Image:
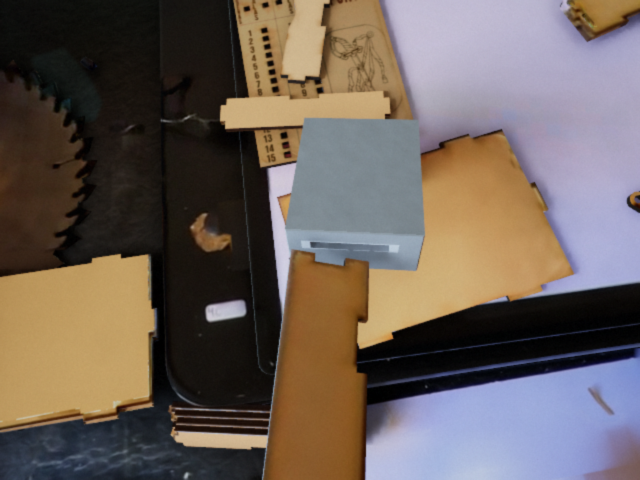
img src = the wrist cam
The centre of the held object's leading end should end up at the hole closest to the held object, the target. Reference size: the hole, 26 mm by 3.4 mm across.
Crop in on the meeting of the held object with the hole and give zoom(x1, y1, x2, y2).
zoom(100, 120, 460, 480)
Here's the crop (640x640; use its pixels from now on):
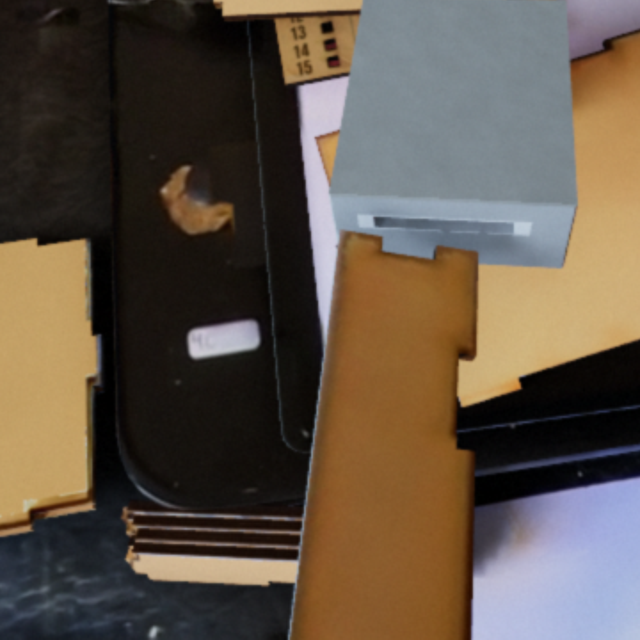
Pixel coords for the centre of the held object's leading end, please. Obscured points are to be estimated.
(408, 244)
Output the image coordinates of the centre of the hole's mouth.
(443, 225)
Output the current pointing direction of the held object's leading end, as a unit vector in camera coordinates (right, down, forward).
[0.07, -0.85, 0.53]
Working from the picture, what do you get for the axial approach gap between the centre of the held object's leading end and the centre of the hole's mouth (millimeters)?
5.4 mm
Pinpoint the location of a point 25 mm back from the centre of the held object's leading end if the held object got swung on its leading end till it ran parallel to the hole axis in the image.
(396, 371)
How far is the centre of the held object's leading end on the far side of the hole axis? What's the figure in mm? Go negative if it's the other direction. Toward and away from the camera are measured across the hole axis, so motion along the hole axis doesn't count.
-0.7
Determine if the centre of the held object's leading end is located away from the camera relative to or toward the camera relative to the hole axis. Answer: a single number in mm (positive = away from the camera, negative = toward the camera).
-0.7
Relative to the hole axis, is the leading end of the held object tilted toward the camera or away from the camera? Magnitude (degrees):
toward, 5 degrees
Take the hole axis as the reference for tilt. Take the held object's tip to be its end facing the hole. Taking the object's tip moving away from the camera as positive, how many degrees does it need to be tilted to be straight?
5°
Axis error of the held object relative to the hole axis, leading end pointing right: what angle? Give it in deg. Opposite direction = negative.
-1
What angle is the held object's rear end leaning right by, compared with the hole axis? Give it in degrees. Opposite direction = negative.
+1
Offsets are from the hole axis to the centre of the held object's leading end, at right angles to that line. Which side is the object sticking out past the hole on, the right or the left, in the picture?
left
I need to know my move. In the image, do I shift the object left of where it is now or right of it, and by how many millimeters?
Right of it, 6.1 mm
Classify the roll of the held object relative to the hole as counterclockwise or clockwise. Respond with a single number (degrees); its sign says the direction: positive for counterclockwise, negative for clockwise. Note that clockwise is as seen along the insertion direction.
-14
